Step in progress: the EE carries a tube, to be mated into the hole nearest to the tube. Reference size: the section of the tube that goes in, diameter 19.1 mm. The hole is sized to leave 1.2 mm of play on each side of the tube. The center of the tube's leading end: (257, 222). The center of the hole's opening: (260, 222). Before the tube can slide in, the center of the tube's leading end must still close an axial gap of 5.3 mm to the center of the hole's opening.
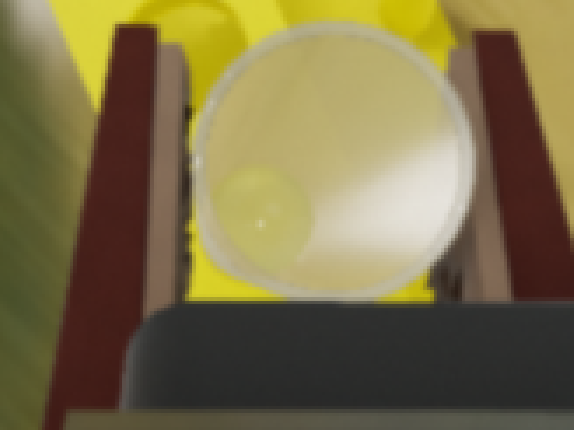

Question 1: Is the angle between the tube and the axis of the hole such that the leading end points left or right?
left
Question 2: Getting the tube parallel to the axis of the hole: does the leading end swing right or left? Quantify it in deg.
right, 3°
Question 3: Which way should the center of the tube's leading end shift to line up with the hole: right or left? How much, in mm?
right, 0.4 mm
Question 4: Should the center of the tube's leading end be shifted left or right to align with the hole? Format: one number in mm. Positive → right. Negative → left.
+0.4
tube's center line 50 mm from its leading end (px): (266, 214)
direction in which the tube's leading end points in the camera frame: [-0.08, 0.16, 0.98]
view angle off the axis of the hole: 2°
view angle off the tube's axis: 2°
